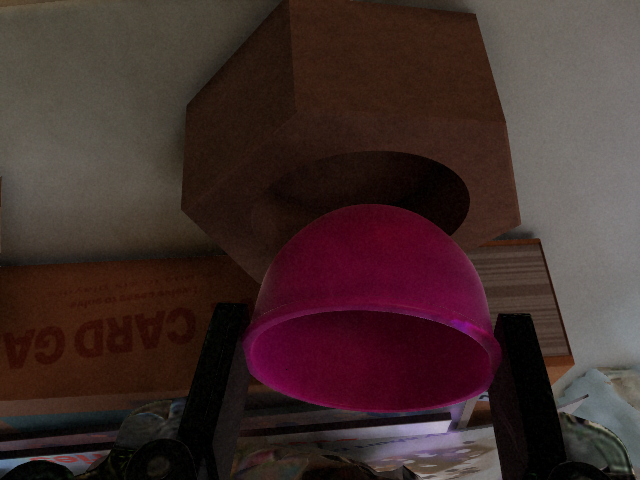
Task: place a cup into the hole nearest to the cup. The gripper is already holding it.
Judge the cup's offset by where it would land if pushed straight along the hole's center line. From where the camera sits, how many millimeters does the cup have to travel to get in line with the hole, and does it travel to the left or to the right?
2.7 mm, to the left
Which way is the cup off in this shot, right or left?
It's off to the right.
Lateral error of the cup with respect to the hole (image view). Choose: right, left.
Right
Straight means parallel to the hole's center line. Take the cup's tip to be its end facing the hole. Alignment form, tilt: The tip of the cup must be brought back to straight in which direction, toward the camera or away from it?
The tip must be brought back 5° toward the camera.
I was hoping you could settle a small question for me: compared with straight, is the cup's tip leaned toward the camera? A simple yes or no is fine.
No
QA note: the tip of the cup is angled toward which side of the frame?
Right
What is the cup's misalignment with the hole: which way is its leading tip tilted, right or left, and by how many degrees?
Right, 8 degrees
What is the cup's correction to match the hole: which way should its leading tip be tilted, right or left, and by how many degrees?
Left, 8 degrees
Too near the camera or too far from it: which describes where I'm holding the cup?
Too far from it.
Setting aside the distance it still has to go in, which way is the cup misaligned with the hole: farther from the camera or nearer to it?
Farther
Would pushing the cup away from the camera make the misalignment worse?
Yes
